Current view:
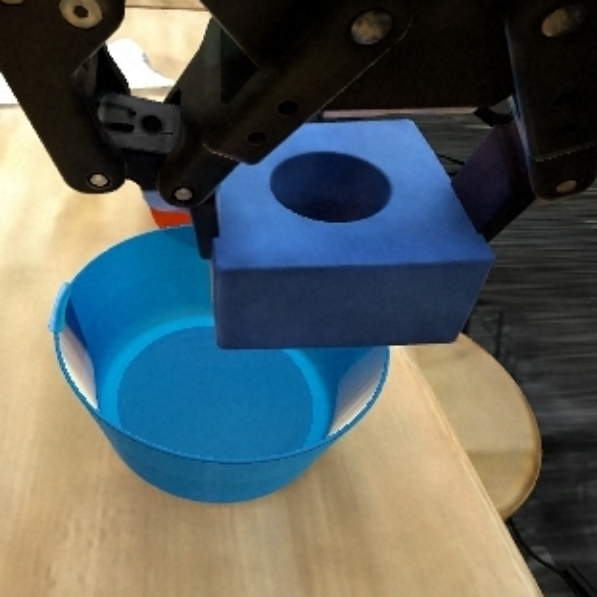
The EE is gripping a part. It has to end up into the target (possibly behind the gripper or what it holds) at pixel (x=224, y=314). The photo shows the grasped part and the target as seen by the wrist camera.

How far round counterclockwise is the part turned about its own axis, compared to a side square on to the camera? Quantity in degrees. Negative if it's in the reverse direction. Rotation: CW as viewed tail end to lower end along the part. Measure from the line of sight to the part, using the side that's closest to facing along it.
15
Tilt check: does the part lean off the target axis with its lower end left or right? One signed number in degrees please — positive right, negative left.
4
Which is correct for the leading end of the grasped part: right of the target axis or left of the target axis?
right
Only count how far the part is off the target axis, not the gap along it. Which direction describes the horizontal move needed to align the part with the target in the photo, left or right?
Left
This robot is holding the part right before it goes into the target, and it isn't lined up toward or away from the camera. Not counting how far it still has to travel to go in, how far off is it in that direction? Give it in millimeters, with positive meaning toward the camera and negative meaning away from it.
-18 mm
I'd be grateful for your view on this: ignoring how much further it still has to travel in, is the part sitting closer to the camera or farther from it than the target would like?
farther
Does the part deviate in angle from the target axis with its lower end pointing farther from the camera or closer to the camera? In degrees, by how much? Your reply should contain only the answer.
farther, 7 degrees
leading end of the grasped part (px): x=314, y=266
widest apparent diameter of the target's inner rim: 323 px
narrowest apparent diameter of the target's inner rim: 227 px
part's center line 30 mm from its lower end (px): x=325, y=199
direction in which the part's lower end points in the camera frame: [0.03, 0.72, 0.70]
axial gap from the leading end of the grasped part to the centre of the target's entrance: 16 mm
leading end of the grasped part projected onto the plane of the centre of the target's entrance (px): x=307, y=297
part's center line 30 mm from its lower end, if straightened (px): x=331, y=194
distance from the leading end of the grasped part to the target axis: 34 mm
